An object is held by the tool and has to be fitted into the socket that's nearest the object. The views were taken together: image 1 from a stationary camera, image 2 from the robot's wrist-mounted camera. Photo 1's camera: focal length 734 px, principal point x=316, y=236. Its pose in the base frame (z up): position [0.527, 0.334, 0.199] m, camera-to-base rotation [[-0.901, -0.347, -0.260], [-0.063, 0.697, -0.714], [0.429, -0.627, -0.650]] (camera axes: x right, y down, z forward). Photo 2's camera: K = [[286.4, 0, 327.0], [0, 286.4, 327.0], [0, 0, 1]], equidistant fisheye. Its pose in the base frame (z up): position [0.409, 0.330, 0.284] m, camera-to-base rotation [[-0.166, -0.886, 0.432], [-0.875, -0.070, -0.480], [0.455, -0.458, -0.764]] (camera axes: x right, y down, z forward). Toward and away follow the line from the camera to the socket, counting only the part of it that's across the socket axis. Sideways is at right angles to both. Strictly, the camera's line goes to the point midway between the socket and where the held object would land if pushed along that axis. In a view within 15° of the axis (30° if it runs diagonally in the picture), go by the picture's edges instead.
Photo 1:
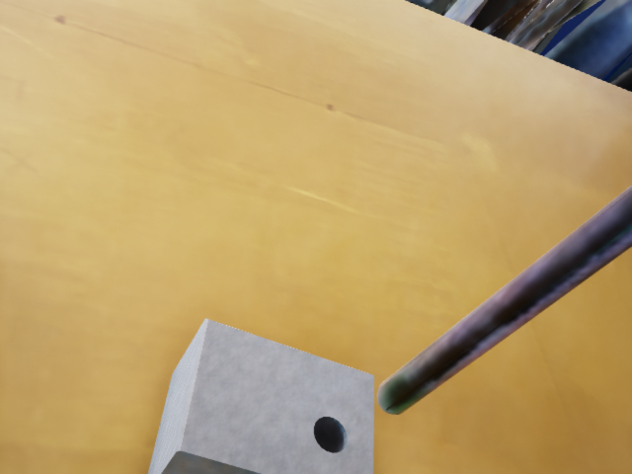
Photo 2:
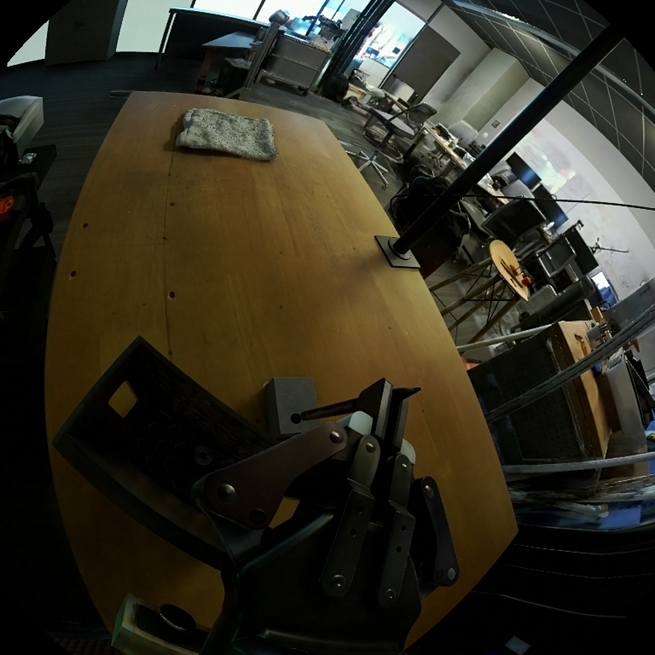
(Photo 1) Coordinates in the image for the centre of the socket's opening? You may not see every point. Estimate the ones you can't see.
x=330, y=434
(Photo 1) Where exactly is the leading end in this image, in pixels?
x=387, y=401
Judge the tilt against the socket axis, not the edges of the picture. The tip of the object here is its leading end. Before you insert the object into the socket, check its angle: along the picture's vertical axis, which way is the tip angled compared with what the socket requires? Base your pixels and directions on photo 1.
Up
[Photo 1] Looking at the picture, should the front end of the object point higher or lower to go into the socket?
lower
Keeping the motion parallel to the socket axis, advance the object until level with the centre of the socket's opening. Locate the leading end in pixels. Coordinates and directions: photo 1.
x=339, y=448
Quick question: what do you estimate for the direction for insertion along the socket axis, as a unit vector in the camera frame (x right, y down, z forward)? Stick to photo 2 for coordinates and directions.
[-0.46, 0.46, 0.76]
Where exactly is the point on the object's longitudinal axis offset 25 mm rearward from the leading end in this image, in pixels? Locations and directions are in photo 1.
x=451, y=353
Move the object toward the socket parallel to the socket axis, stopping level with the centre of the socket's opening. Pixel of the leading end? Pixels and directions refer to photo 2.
x=292, y=421
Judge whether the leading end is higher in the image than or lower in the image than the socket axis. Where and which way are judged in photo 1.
lower
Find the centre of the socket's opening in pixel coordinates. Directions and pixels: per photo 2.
x=296, y=418
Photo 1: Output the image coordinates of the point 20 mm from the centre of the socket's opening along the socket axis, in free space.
x=364, y=400
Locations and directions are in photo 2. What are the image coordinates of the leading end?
x=304, y=416
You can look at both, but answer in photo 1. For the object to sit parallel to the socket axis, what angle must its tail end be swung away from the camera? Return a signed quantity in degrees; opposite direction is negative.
-4
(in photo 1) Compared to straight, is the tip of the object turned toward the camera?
Yes
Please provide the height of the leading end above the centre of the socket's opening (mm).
27.2
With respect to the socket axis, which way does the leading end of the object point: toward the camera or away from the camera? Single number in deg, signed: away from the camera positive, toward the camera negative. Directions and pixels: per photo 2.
2
